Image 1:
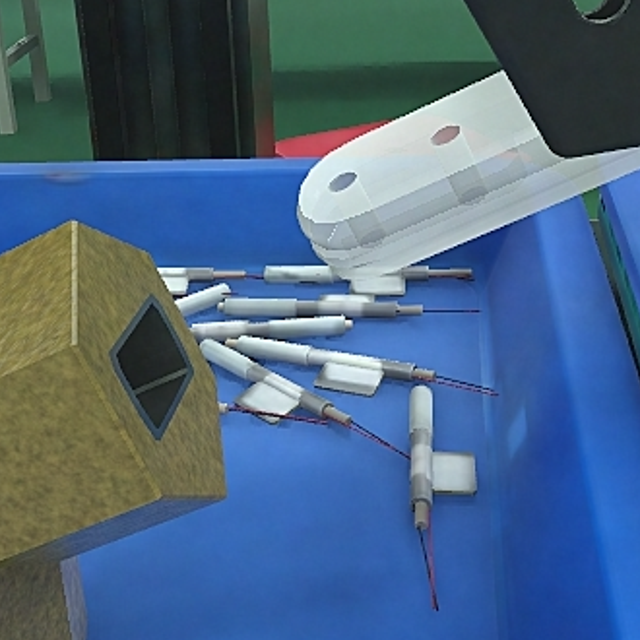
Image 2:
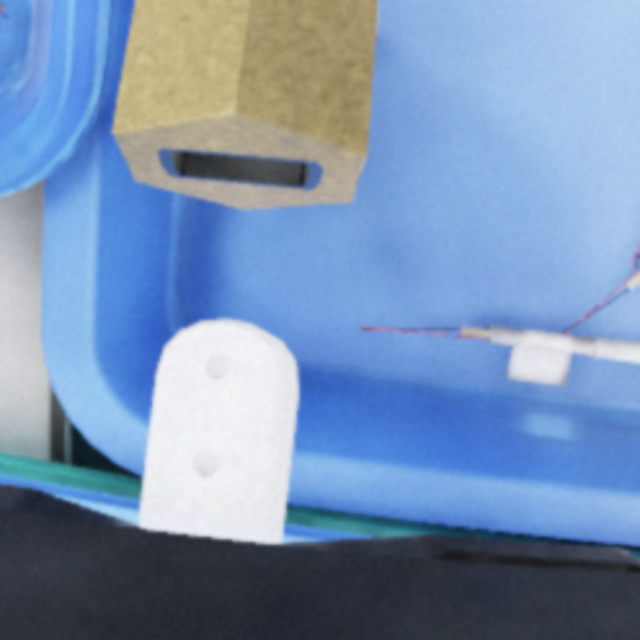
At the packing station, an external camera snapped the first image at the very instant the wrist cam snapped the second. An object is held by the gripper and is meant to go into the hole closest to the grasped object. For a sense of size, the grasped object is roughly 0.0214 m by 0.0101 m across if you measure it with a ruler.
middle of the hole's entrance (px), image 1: (154, 363)
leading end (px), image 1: (308, 233)
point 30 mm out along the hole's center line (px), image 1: (344, 282)
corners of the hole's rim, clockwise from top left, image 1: (153, 300), (190, 368), (156, 433), (114, 357)
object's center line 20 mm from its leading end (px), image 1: (445, 172)
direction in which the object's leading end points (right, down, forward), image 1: [-0.88, 0.35, 0.33]
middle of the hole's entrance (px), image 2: (240, 169)
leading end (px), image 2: (235, 323)
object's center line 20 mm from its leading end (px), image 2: (220, 452)
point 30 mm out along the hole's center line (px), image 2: (220, 341)
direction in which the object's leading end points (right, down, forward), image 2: [0.11, -0.99, 0.10]
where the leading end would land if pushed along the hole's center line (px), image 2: (254, 154)
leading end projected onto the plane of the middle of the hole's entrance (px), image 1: (133, 311)

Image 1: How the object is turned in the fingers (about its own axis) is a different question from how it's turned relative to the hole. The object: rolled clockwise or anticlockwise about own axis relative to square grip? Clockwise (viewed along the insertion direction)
anticlockwise

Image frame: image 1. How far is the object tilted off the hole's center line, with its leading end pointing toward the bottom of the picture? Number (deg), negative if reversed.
0

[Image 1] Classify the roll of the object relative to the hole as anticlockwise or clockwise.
anticlockwise

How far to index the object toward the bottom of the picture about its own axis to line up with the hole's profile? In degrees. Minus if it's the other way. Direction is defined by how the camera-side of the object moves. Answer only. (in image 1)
-18

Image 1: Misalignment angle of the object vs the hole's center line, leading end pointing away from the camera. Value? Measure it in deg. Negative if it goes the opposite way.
0
